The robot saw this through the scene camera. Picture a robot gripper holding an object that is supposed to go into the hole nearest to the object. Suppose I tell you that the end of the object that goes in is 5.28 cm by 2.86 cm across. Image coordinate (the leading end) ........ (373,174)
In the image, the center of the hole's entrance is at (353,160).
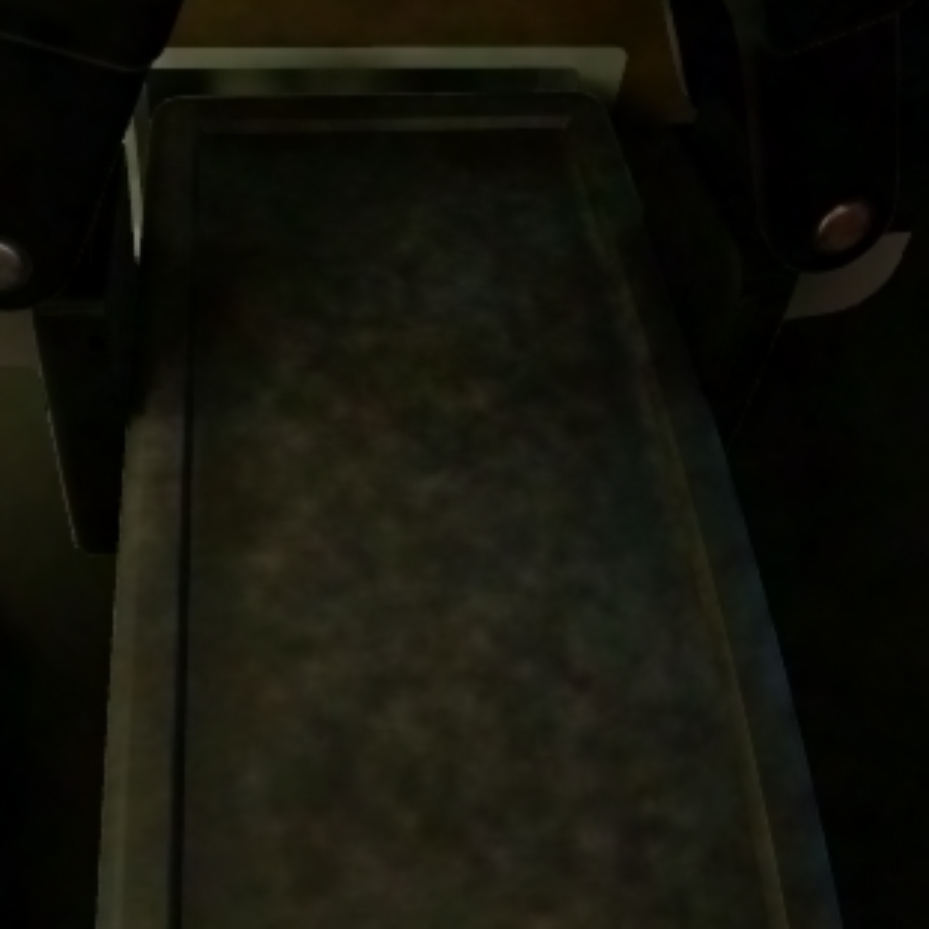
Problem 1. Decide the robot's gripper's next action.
Shift the object 2.3 mm left. Then push it straight in.
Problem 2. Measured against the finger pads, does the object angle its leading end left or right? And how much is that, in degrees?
0.7° right
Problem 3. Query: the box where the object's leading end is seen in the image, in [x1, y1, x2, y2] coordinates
[157, 84, 595, 253]
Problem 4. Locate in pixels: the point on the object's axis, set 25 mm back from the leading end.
(395,338)
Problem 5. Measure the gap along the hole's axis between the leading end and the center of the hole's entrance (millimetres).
3.2
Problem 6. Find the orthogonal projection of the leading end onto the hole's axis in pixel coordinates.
(355,178)
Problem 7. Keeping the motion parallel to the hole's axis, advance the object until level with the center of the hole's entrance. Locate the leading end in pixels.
(371,156)
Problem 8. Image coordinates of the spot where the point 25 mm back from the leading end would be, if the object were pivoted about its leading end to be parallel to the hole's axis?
(392,338)
